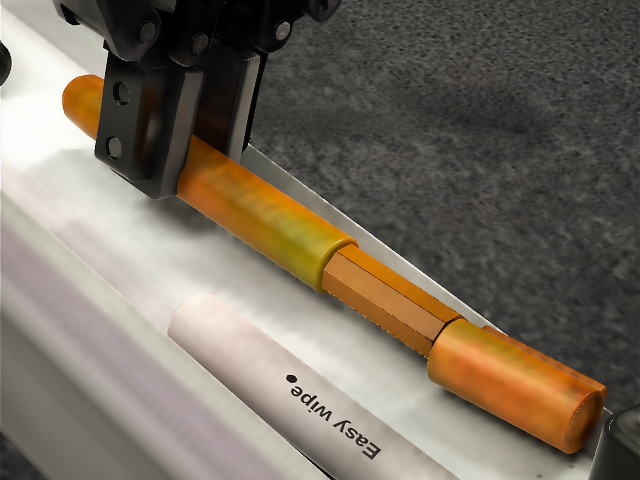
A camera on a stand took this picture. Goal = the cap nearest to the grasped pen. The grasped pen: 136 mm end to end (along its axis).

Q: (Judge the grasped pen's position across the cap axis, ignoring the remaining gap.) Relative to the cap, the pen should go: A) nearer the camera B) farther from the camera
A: A
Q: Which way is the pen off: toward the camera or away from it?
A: Away from the camera, 2.6 mm.
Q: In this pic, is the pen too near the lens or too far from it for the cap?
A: Too far
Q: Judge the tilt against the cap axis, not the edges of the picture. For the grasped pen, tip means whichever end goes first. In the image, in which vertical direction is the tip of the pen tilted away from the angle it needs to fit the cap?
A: Down
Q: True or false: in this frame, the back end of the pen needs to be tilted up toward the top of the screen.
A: False
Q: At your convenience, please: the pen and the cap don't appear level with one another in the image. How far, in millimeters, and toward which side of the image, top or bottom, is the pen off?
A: Toward the top, 2.2 mm
